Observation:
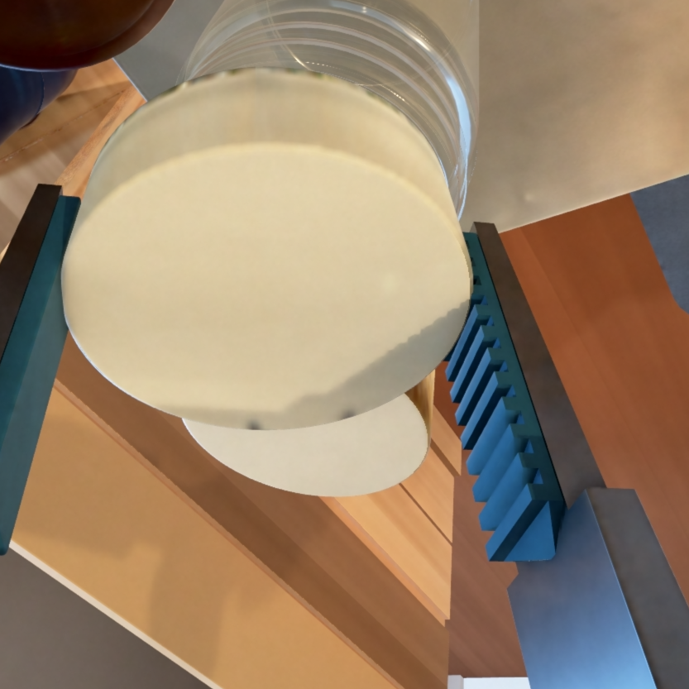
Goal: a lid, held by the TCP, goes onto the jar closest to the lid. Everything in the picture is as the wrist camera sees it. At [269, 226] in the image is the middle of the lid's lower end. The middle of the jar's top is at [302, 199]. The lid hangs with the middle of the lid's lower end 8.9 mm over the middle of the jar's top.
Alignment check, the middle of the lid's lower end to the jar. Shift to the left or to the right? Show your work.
Leading end at [269, 226], jar at [302, 199]
Gap along the axis ≈ 8.9 mm
Pushed straight on, it lands at [280, 195]
Its miss has a component of 22.5 px to the left
Scale that way ≈ 5.53 px/mm
Offset = 22.5 / 5.53 = 4.1 mm
=> Right
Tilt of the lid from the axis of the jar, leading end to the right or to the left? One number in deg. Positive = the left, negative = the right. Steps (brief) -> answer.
Leading end at [269, 226]
20 mm back along its center line: [269, 313]
If it were straight, that would be at [240, 311]
The difference has a component of 28.9 px to the right
At about 6.65 px/mm, that's 28.9 / 6.65 = 4.3 mm
Its back end leans asin(4.3 / 20) = 12° that way, so its leading end points to the left
=> +12
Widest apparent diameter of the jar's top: 310 px
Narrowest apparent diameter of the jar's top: 240 px
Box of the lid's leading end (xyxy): [87, 65, 447, 342]
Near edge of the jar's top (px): [348, 67]
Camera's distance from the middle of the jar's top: 12.9 cm
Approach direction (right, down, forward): [0.18, -0.63, 0.76]
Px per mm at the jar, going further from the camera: 4.3
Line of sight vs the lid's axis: 41 degrees
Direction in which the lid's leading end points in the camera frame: [-0.04, -0.64, 0.76]
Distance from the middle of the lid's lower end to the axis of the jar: 4.1 mm
